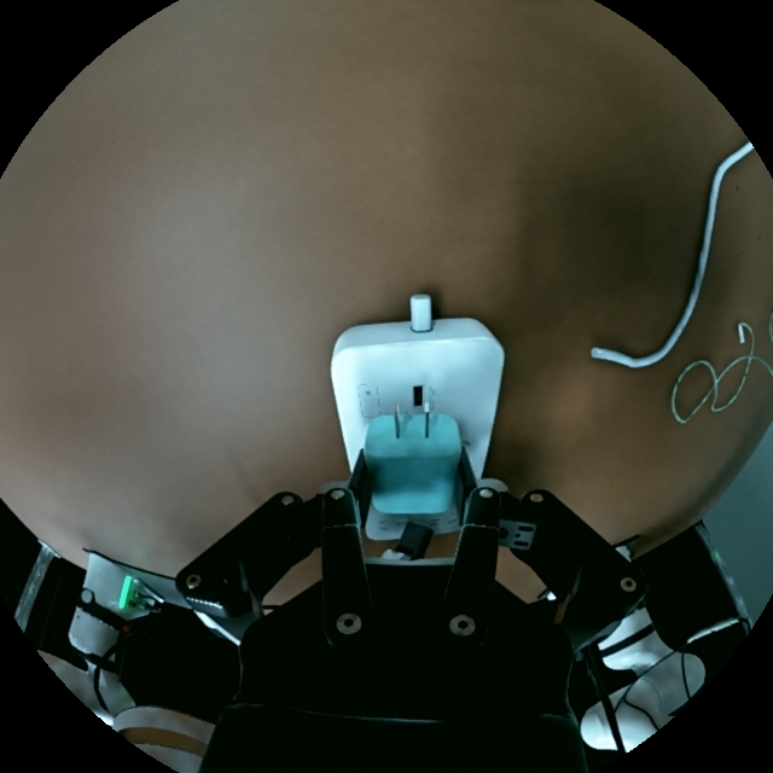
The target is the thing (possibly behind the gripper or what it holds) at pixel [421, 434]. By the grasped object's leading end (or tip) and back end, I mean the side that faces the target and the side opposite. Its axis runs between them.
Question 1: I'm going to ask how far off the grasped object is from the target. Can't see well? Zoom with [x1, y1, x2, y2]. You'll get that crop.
[170, 180, 580, 590]
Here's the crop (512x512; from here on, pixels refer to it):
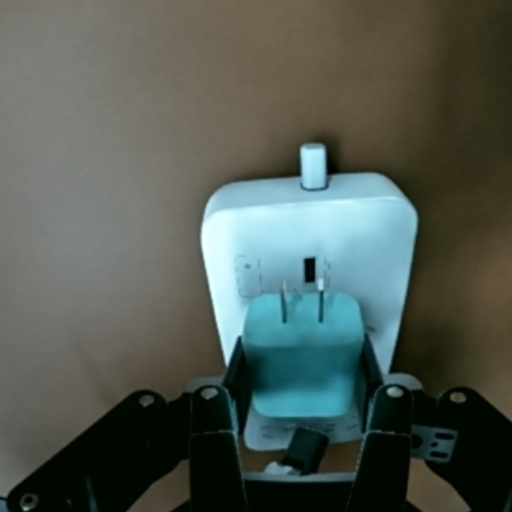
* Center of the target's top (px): [314, 317]
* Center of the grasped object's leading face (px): [303, 331]
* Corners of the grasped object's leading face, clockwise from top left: [257, 292], [347, 290], [341, 363], [265, 364]
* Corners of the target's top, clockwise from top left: [196, 216], [422, 198], [388, 380], [233, 398]
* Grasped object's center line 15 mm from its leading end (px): [303, 358]
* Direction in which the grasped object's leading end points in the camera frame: [0.06, -0.55, 0.83]
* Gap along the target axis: 12 mm
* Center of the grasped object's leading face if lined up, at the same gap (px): [318, 336]
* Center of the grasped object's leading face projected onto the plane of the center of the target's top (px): [299, 313]
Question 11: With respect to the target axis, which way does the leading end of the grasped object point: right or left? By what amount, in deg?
7° right
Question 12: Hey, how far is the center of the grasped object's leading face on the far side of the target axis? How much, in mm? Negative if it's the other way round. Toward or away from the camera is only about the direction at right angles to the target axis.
-5
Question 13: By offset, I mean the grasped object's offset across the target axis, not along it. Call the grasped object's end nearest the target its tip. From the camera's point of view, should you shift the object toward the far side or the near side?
The far side
